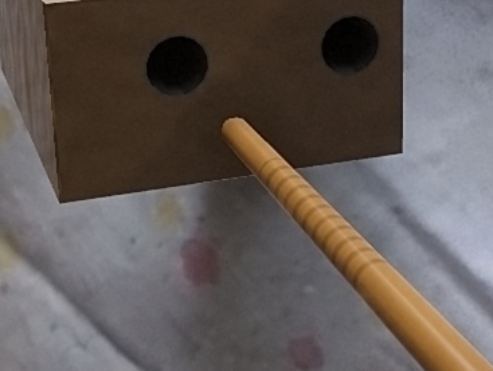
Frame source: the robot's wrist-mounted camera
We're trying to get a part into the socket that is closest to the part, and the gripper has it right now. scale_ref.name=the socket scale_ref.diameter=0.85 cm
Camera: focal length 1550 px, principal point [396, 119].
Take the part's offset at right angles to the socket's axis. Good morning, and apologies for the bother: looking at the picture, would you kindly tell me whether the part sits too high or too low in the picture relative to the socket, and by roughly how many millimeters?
Too low, by 3.9 mm

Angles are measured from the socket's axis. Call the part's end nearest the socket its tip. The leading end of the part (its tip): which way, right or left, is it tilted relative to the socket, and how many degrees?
Left, 6°

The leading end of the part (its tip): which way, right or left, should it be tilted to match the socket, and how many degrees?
Right, 6°

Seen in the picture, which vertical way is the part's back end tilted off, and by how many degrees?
Down, 4°

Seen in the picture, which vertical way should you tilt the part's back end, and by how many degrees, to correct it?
Up, 4°

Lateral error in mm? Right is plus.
3.4 mm

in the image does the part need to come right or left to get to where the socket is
left
